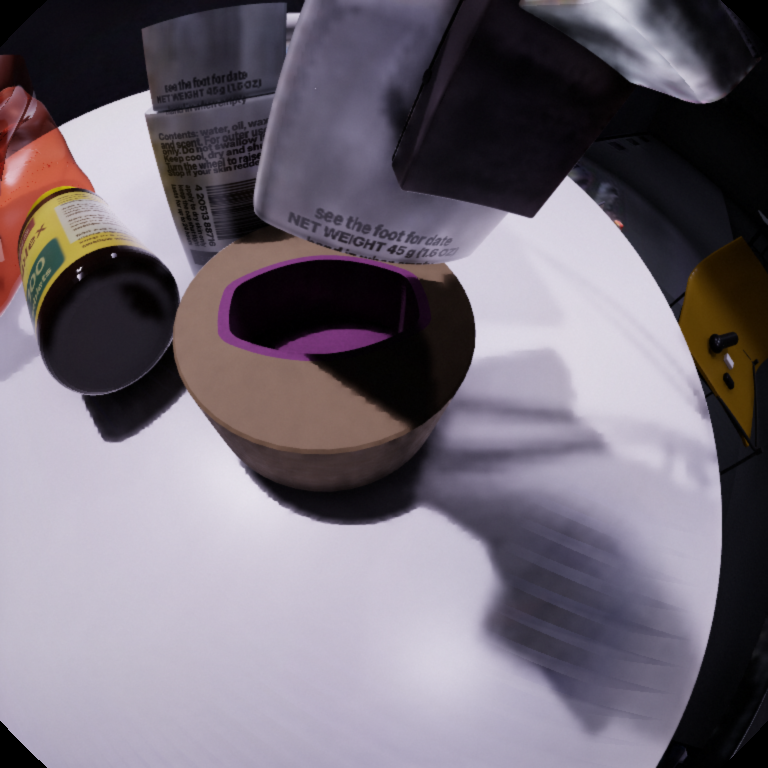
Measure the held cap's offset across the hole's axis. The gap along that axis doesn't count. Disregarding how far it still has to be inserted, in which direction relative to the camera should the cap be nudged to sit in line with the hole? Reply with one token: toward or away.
toward
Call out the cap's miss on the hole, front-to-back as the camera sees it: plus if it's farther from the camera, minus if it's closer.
+2.3 mm
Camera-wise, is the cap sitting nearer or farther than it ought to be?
farther
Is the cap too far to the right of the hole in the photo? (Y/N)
Y
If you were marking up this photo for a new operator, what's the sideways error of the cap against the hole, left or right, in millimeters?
Right, 9.4 mm
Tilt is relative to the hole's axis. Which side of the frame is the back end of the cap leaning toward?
Right
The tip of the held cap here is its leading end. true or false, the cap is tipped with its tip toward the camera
false
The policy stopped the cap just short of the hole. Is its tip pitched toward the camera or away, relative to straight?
Its tip is pitched away from the camera.
